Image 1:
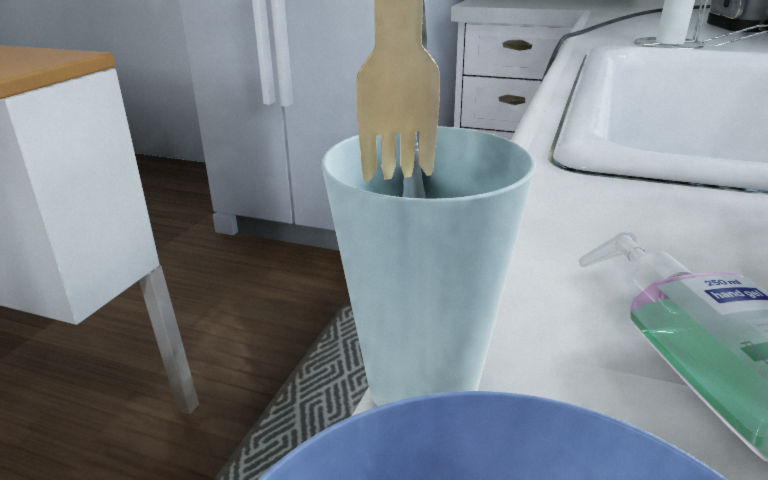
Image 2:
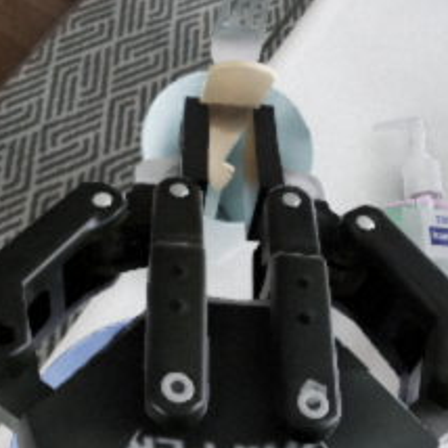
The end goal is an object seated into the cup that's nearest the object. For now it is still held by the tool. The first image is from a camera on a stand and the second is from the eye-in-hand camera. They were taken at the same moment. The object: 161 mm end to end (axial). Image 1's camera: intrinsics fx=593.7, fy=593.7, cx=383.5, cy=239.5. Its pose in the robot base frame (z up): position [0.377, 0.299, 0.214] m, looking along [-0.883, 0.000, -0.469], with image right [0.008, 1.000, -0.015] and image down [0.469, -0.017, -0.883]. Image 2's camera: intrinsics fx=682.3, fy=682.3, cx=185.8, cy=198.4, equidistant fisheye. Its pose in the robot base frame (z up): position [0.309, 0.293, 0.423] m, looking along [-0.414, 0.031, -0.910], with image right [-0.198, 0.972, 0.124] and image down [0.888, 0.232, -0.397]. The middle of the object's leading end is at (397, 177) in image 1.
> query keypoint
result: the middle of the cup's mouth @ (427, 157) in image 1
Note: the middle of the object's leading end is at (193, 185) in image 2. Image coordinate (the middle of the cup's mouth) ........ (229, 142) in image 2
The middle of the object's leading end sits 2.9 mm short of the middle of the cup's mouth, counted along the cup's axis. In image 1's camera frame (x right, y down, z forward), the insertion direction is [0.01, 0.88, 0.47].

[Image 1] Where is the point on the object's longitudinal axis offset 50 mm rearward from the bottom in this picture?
(398, 50)
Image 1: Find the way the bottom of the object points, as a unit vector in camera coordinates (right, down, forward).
[0.01, 0.74, 0.67]
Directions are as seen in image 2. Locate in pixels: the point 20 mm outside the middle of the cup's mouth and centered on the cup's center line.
(237, 122)
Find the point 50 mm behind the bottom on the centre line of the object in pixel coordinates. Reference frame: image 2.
(203, 162)
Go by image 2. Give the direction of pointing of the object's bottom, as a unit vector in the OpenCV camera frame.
[-0.07, 0.17, 0.98]
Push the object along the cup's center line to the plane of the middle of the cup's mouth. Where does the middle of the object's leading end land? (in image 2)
(192, 188)
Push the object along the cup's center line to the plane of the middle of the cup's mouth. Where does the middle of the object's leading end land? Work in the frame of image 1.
(397, 184)
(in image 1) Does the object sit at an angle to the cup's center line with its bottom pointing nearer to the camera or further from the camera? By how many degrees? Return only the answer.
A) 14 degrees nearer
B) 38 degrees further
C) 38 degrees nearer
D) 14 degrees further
D
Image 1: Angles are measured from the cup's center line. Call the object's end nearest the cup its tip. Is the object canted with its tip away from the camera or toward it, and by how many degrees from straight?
Tip away from the camera, 14°
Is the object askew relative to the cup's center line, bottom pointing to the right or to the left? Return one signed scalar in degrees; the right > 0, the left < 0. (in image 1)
-1
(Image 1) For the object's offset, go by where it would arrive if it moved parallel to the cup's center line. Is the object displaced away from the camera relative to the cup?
No
